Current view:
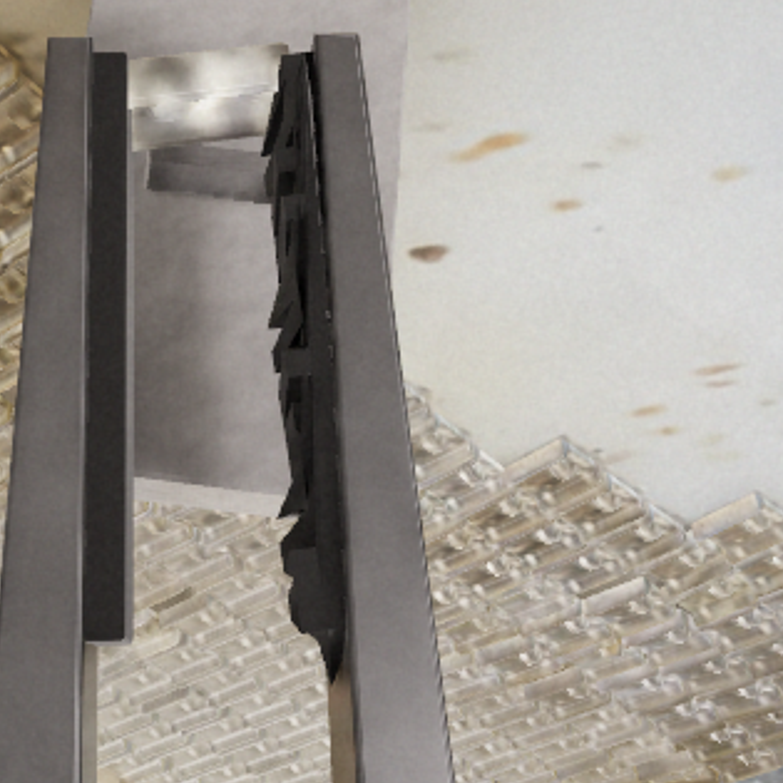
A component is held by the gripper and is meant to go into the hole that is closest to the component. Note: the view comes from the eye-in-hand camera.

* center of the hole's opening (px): x=218, y=172
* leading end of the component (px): x=202, y=123
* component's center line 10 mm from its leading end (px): x=203, y=84
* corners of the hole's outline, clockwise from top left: x=149, y=138, x=294, y=156, x=289, y=206, x=142, y=188
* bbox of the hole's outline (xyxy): [142, 138, 294, 206]
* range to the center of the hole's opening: 17.4 cm
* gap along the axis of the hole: 33 mm
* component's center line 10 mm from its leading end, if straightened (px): x=204, y=84
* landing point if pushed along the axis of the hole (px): x=197, y=222
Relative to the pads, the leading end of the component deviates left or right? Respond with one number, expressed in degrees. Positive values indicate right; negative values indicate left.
0
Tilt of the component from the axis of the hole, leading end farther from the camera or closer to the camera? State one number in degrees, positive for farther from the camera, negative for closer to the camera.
0
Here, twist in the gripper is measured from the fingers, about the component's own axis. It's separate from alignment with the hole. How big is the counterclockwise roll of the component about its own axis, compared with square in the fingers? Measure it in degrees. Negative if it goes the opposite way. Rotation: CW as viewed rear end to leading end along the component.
6
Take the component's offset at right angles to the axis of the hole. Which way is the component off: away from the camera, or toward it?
toward
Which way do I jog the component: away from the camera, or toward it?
away
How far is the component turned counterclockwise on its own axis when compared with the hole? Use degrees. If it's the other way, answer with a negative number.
14
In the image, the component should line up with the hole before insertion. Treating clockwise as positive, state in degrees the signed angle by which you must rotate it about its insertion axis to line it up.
+14°
